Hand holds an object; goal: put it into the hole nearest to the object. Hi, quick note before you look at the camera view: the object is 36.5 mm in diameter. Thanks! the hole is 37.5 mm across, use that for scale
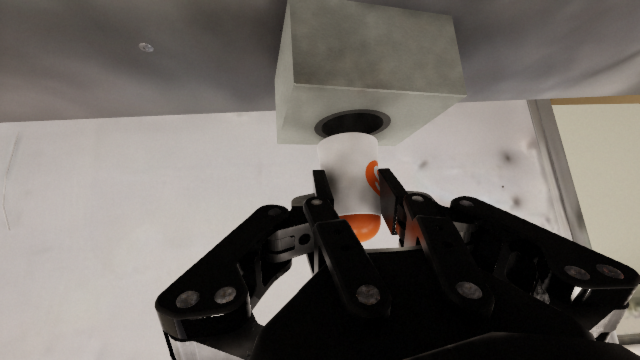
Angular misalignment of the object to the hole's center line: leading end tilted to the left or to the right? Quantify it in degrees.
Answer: 0.1° right

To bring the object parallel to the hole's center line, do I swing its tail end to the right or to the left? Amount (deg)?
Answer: 0.1° right

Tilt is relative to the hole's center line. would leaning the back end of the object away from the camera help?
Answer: yes

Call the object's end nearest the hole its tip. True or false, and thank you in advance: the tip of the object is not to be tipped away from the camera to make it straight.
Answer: True
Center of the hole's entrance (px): x=352, y=126
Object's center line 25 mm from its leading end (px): x=350, y=185
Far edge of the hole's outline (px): x=352, y=137
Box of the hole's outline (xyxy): [321, 112, 383, 138]
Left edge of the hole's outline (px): x=321, y=130
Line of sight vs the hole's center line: 67.6°
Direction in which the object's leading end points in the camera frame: [-0.05, -0.95, 0.31]
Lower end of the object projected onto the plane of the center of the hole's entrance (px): x=345, y=128
